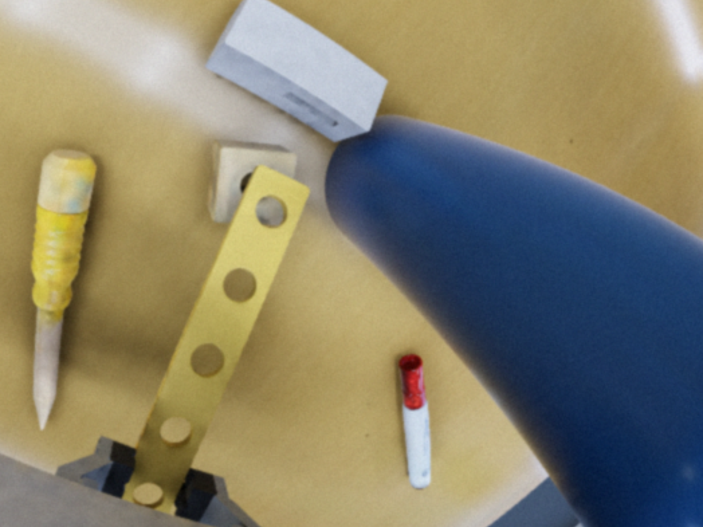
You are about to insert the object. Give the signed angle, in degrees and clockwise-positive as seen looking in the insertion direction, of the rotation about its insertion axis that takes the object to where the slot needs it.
+7°
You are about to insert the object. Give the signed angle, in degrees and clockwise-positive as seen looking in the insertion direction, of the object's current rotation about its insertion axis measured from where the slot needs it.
-7°
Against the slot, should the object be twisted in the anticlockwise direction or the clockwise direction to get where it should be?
clockwise
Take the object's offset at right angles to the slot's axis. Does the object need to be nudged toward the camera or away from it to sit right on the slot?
Toward it
